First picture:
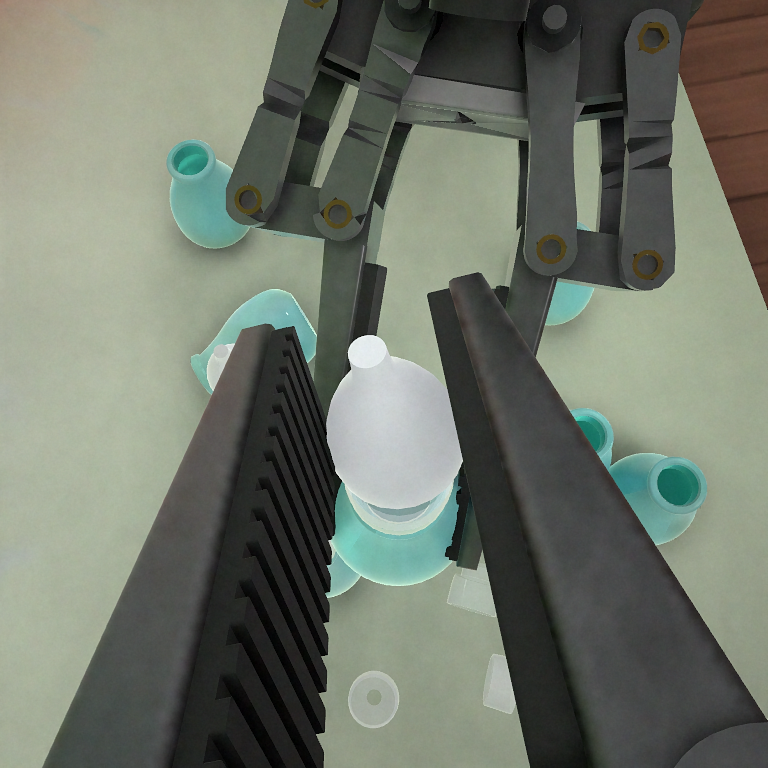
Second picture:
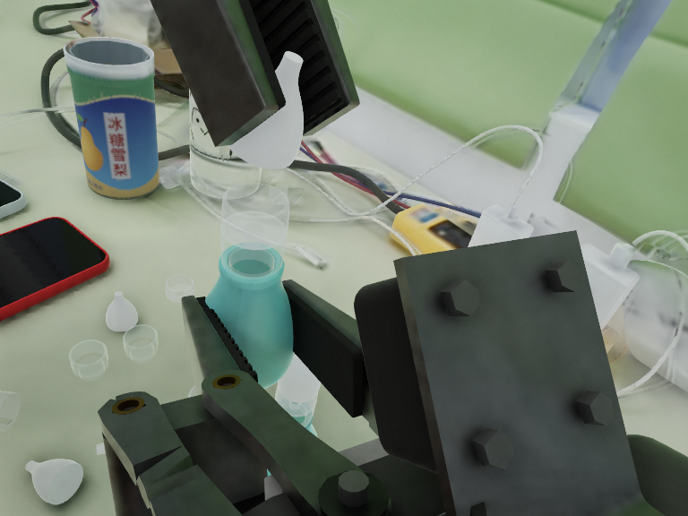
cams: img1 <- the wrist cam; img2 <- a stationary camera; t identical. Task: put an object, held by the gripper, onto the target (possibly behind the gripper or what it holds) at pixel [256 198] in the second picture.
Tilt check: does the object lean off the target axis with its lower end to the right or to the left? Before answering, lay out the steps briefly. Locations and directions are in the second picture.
Lower end at (260, 145)
20 mm back along its center line: (285, 79)
If it were straight, that would be at (266, 70)
The difference has a component of 19.5 px to the right
At about 4.2 px/mm, that's 19.5 / 4.2 = 4.6 mm
Its rear end leans asin(4.6 / 20) = 13° that way, so its lower end points to the left
So: left
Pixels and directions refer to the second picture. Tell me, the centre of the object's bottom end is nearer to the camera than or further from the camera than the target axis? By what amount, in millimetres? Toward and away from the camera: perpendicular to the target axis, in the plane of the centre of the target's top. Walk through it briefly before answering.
Lower end at (260, 145), target at (256, 198)
Gap along the axis ≈ 16.9 mm
Pushed straight on, it lands at (255, 198)
Its miss has a component of 0.6 px further from the camera
Scale that way ≈ 1.89 px/mm
Offset = 0.6 / 1.89 = 0.3 mm
So: further, 0.3 mm
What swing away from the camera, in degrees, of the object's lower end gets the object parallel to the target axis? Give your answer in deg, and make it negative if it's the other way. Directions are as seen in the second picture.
-8
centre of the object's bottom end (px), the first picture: (399, 446)
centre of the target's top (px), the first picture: (399, 465)
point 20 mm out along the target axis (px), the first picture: (398, 439)
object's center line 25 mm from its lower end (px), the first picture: (369, 355)
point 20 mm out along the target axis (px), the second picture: (262, 135)
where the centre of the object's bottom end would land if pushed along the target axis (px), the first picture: (399, 468)
